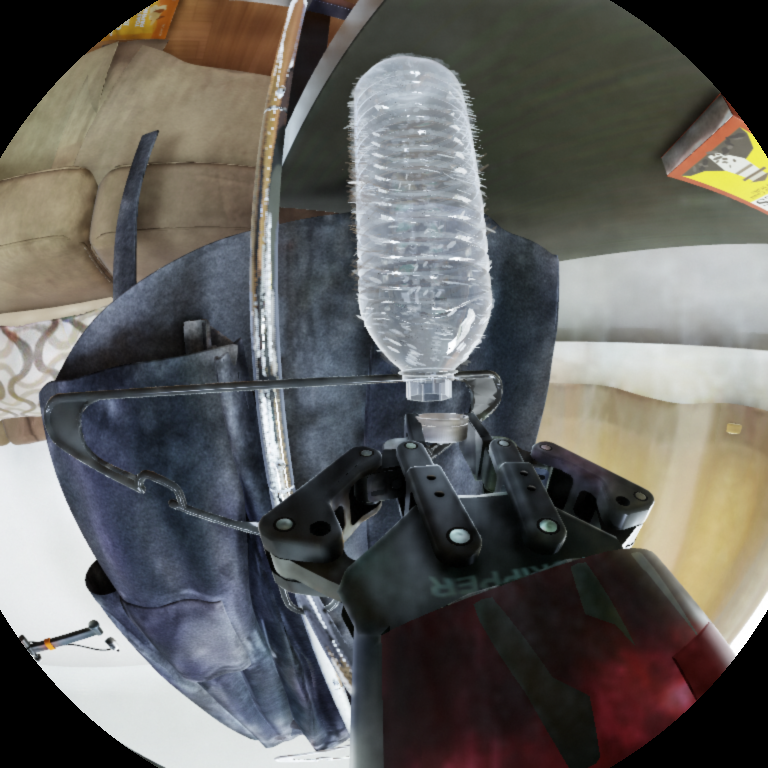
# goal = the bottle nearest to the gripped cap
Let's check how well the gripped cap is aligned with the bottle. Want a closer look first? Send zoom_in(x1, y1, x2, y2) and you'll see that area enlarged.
zoom_in(390, 360, 500, 470)
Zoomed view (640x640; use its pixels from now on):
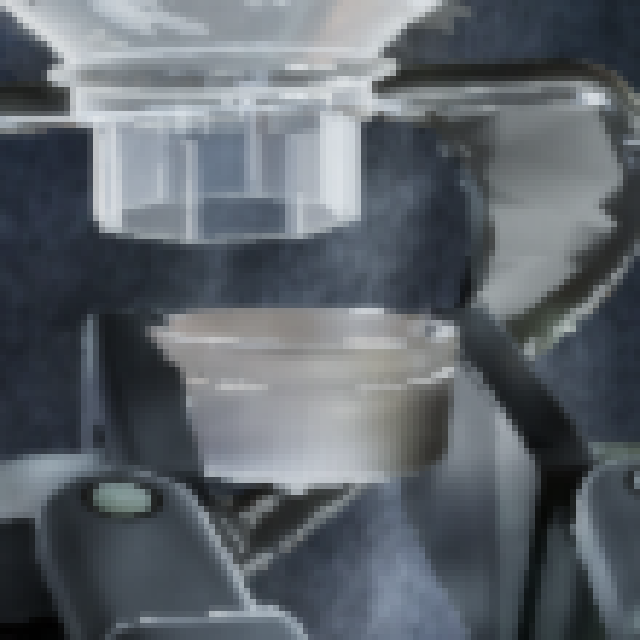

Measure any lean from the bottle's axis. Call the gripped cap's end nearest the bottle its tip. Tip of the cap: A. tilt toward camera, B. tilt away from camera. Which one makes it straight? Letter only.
A

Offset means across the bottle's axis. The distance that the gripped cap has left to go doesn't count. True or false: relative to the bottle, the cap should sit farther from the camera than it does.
False

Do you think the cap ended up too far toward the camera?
No

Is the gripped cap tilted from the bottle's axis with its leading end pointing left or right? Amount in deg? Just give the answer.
1° right
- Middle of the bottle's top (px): [225, 216]
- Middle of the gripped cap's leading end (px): [301, 326]
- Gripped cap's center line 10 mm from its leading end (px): [299, 434]
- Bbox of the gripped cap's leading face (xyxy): [146, 307, 456, 349]
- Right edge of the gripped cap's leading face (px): [456, 327]
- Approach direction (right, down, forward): [-0.04, -0.99, -0.13]
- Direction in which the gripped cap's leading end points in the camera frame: [0.00, -1.00, -0.03]
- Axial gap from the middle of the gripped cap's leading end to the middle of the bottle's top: 1.18 cm
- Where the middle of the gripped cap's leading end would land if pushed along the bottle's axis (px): [300, 198]
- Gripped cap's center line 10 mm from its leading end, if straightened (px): [301, 431]
